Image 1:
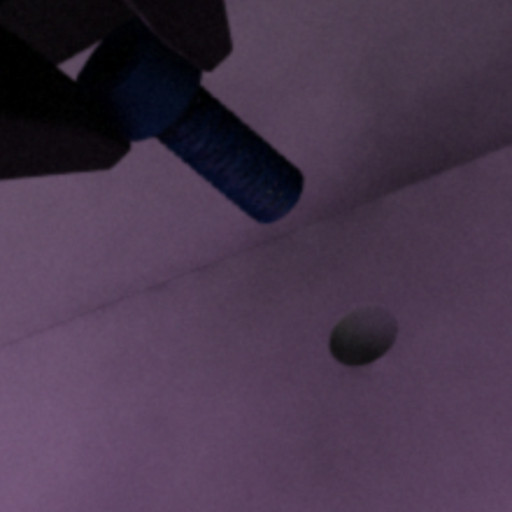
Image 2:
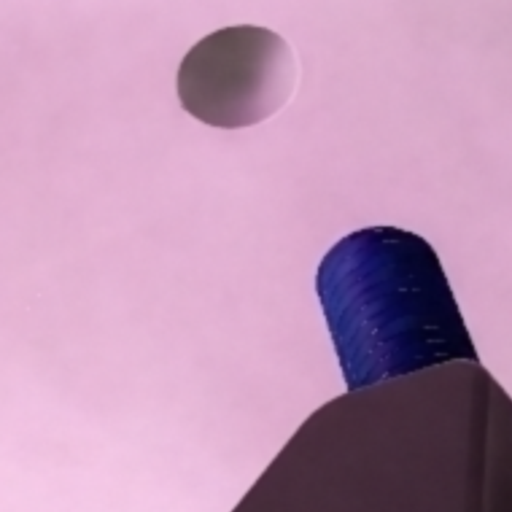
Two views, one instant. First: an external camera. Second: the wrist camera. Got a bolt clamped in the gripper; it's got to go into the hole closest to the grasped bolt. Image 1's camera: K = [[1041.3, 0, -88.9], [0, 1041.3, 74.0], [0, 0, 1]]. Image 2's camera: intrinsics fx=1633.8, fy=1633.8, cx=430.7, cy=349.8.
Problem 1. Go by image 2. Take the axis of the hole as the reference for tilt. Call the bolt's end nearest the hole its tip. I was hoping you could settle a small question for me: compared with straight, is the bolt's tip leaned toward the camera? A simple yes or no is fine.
No
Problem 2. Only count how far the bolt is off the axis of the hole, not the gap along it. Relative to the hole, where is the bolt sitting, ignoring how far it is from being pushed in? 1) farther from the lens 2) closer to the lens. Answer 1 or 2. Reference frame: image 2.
1
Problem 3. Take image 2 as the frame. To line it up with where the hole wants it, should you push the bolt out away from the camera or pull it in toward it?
Pull in
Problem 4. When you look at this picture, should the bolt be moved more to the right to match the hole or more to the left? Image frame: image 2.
left
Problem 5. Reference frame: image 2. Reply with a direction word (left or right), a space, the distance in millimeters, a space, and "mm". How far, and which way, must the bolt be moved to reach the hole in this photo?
left 4.4 mm
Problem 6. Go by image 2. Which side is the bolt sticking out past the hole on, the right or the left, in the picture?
right
